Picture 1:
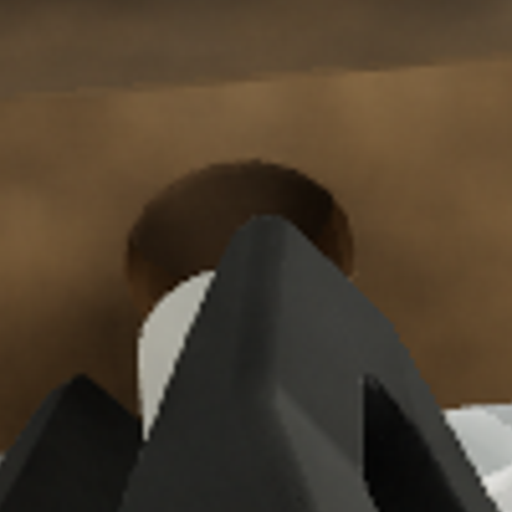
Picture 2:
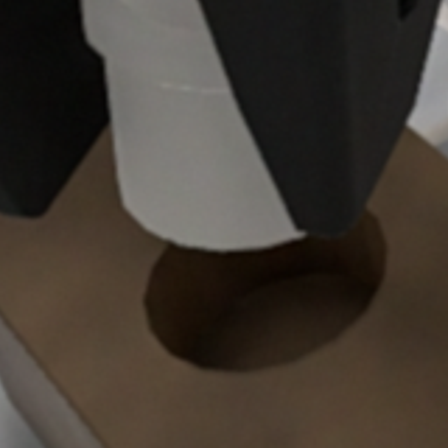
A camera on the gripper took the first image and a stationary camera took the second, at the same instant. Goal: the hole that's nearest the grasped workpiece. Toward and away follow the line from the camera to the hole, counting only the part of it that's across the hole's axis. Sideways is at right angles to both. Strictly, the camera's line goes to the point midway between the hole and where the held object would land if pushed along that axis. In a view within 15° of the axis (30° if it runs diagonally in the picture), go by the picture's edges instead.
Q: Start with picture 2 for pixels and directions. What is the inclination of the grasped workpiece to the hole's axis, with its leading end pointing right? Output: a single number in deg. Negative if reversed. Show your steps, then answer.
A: Leading end at (242, 180)
10 mm back along its center line: (237, 59)
If it were straight, that would be at (208, 74)
The difference has a component of 32.3 px right
At about 15.1 px/mm, that's 32.3 / 15.1 = 2.1 mm
Its back end leans asin(2.1 / 10) = 12° that way, so its leading end points left
Final answer: -12
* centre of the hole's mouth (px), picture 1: (239, 260)
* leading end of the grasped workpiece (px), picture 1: (249, 335)
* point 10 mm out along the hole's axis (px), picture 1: (253, 334)
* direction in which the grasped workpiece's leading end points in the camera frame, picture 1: [-0.14, -0.66, 0.74]
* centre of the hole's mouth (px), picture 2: (266, 273)
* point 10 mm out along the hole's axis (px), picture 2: (235, 176)
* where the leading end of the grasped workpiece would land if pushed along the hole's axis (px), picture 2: (272, 272)
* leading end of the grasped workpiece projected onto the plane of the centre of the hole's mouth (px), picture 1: (236, 264)
